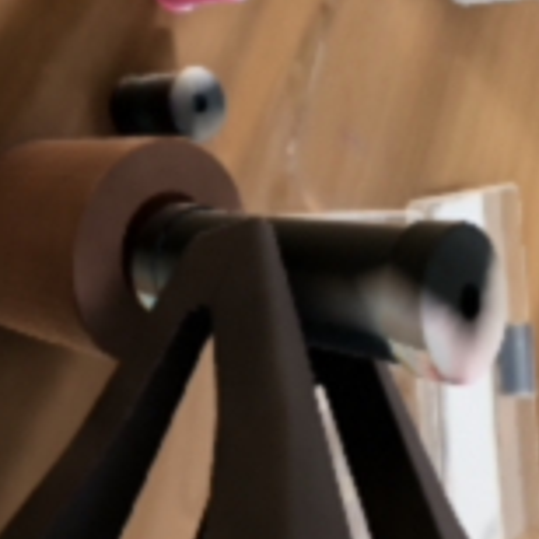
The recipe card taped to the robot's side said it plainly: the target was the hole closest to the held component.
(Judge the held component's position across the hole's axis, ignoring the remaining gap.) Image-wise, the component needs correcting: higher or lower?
Higher
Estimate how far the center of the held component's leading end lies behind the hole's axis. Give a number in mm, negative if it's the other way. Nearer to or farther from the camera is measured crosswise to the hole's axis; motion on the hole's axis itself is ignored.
0
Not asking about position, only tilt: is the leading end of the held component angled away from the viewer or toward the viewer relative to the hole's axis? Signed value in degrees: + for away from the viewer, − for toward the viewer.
0.3
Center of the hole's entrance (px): (168, 249)
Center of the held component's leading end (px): (175, 259)
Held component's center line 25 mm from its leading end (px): (269, 273)
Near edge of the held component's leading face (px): (130, 253)
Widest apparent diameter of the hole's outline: 120 px
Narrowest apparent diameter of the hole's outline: 89 px
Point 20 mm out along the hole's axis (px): (240, 259)
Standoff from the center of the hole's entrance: 3 mm
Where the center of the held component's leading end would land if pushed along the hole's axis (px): (165, 258)
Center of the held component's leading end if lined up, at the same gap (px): (177, 250)
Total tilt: 0.4°
